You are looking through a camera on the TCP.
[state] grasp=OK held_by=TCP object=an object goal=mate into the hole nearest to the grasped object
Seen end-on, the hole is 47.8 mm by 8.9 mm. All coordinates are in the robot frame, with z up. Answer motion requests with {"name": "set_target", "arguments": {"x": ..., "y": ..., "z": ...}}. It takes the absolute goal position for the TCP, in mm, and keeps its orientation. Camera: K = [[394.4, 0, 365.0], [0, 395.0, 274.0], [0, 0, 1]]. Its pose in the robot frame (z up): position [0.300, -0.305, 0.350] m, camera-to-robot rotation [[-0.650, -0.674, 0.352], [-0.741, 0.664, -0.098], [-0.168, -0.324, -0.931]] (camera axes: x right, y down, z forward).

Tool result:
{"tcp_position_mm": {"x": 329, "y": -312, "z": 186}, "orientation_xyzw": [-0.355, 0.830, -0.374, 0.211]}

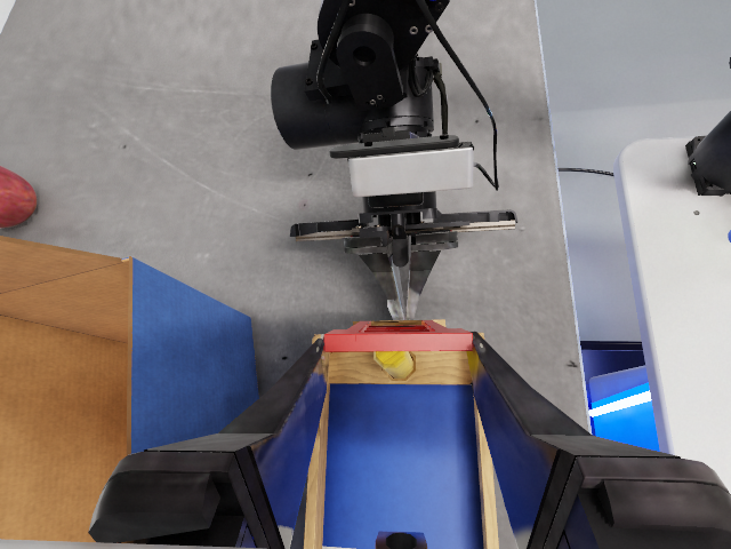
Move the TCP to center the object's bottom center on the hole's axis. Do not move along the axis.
{"name": "set_target", "arguments": {"x": 327, "y": -311, "z": 186}}
